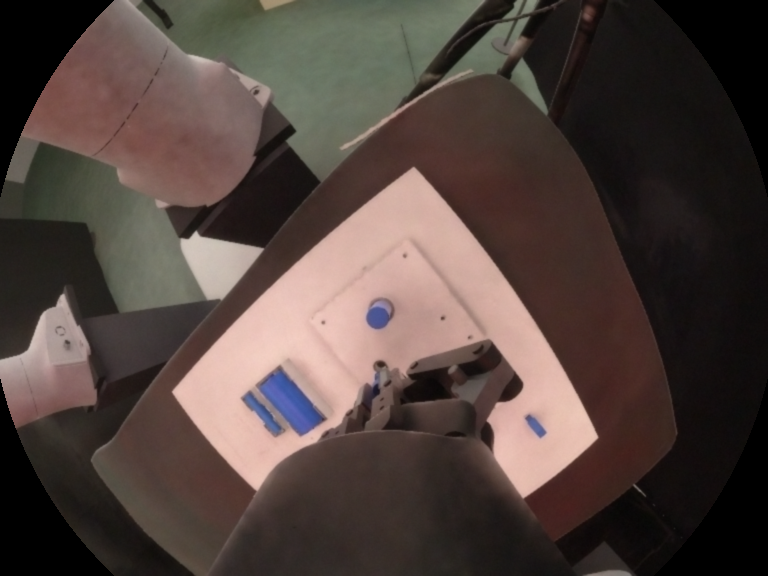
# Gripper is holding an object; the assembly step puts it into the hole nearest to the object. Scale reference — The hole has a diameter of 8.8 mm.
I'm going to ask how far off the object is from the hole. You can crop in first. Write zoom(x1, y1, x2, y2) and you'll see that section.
zoom(330, 320, 430, 420)
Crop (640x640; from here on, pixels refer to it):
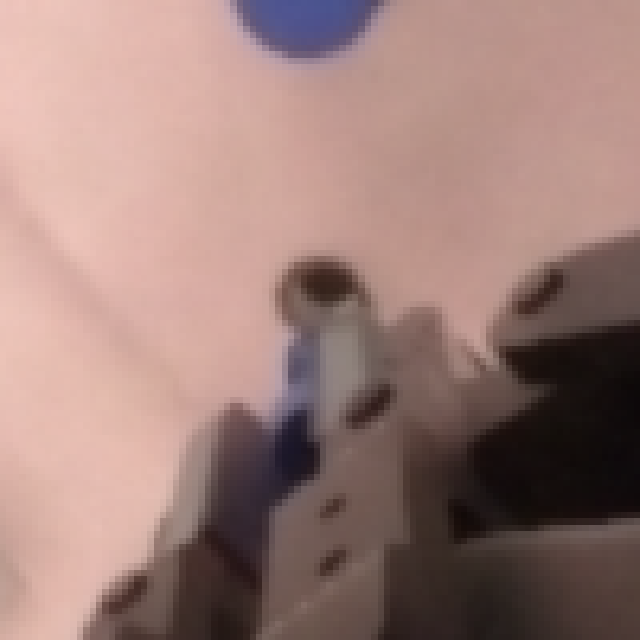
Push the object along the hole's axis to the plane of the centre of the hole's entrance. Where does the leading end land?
(329, 297)
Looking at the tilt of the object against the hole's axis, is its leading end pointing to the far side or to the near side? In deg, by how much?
Hard to tell from this view: probably between 50 degrees to the near side and 25 degrees to the far side. A closer look or another angle would help.
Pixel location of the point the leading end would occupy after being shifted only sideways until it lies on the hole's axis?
(311, 362)
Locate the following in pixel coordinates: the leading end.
(318, 360)
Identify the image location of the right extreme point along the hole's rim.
(356, 305)
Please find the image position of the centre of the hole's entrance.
(323, 299)
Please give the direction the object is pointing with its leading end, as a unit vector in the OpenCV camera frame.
[-0.06, -0.04, 1.00]
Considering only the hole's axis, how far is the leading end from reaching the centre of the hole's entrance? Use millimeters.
Unclear at this size: about 21 to 46 mm. A closer look would help.
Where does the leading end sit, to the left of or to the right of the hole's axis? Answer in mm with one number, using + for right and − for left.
1
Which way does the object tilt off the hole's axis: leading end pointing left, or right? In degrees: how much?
Can't tell exactly from this view: probably between 40 degrees left and 35 degrees right. I'd look again from closer, or from another side.
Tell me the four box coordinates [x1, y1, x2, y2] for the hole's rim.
[291, 269, 356, 329]
